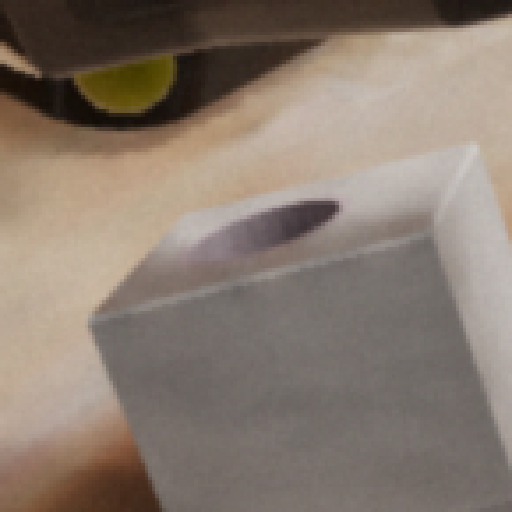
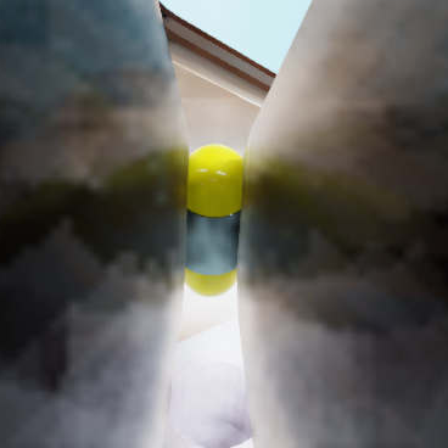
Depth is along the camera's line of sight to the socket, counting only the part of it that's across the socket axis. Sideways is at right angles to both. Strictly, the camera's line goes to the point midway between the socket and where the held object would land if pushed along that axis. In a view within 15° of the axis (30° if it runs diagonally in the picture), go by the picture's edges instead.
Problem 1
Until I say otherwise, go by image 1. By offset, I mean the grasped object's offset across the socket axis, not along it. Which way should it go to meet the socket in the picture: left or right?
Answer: Right

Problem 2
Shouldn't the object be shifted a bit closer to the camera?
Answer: Yes

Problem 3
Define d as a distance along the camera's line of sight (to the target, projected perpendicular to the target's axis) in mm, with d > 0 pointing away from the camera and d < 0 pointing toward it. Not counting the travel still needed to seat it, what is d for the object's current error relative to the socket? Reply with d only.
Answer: 5
